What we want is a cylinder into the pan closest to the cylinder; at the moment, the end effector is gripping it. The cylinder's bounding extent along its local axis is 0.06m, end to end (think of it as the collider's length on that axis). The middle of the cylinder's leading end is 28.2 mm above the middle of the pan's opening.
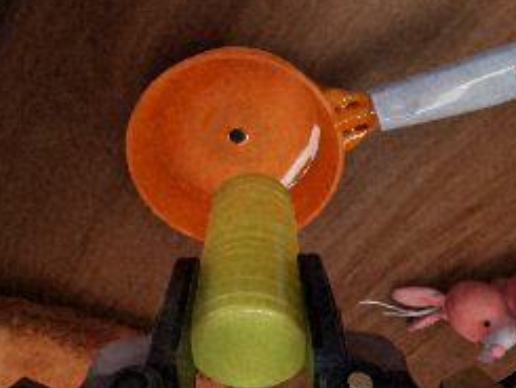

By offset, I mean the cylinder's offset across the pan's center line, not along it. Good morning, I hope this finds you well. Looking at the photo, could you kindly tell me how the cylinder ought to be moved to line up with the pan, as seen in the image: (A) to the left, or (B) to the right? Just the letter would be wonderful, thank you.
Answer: A

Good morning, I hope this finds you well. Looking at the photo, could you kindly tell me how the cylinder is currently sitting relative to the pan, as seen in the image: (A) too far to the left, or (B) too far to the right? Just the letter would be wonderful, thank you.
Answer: B

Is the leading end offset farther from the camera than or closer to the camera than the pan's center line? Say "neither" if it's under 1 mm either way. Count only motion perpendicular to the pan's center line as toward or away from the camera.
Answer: farther

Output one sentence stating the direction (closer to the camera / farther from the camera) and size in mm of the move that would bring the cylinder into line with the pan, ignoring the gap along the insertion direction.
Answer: Move it 3.3 mm closer to the camera.

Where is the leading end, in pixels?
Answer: (252, 207)

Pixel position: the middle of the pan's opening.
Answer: (233, 160)

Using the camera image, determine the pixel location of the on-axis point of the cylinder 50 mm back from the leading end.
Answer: (248, 318)

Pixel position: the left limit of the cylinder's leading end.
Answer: (211, 204)

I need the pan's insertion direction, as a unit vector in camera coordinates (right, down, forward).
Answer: [0.05, -0.46, 0.88]

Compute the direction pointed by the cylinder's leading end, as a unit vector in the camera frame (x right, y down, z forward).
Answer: [0.05, -0.47, 0.88]

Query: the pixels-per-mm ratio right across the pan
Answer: 2.4

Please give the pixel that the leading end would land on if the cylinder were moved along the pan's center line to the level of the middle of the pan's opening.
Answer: (253, 168)

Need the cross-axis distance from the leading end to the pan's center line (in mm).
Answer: 9.0 mm
